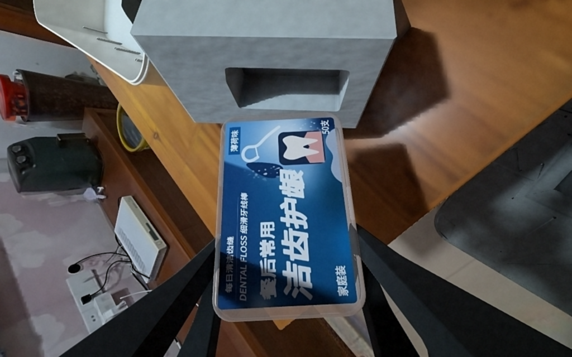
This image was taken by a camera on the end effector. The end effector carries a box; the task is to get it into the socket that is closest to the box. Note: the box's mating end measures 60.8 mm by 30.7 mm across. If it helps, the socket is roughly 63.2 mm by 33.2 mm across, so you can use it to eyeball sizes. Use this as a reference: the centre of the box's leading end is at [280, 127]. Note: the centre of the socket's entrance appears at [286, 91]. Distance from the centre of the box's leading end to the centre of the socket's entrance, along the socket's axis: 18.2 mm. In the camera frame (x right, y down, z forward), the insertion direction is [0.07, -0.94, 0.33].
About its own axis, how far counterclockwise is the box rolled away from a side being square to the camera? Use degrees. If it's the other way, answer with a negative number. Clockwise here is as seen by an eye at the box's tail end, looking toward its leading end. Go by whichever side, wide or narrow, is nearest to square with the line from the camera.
1
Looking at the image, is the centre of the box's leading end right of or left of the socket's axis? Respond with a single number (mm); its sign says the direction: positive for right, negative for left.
-1.4
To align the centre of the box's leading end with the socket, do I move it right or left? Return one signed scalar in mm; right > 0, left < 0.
1.4
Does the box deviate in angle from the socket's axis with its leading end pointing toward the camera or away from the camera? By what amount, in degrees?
away, 1°
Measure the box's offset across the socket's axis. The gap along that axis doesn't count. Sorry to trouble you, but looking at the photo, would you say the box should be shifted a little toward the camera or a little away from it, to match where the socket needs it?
toward
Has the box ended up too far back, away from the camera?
Yes
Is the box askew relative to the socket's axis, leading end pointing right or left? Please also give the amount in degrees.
left, 7°
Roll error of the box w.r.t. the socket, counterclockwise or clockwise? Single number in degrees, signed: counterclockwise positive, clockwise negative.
-1
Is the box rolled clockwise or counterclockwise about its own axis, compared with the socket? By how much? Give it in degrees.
clockwise, 1°
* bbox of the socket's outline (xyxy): [220, 67, 351, 111]
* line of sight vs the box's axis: 58°
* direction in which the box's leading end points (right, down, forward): [-0.06, -0.94, 0.34]
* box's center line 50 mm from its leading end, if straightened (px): [273, 218]
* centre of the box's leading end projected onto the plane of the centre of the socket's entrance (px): [283, 100]
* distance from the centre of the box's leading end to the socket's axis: 7.5 mm
